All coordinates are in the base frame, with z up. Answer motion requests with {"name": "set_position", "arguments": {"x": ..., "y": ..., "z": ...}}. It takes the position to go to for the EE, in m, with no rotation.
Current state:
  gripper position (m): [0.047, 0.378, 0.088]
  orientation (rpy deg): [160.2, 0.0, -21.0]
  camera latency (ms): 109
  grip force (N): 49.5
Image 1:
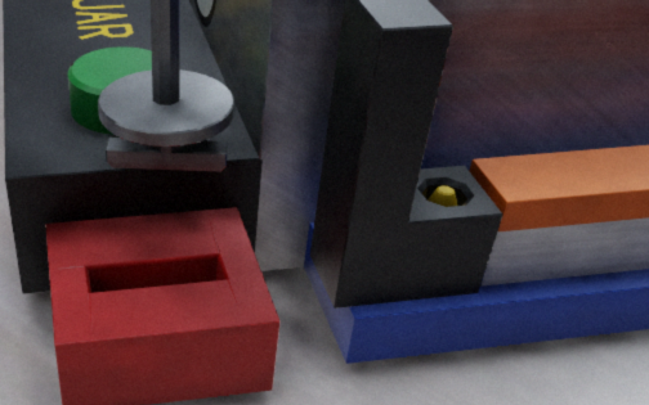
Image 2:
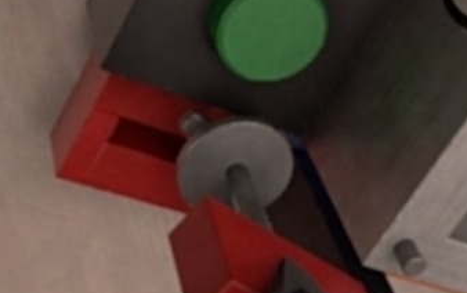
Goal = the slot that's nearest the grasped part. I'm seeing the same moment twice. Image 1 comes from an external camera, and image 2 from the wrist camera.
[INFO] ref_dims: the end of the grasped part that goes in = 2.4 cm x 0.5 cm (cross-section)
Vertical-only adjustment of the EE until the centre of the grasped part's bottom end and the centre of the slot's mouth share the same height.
{"name": "set_position", "arguments": {"x": 0.047, "y": 0.378, "z": 0.074}}
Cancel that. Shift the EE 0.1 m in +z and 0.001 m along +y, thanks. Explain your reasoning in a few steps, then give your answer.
Now at [0.047, 0.378, 0.088]
Move by [0.000, 0.001, 0.100]
x: 0.047 + 0.000 = 0.047
y: 0.378 + 0.001 = 0.379
z: 0.088 + 0.100 = 0.188
So: {"name": "set_position", "arguments": {"x": 0.047, "y": 0.379, "z": 0.188}}
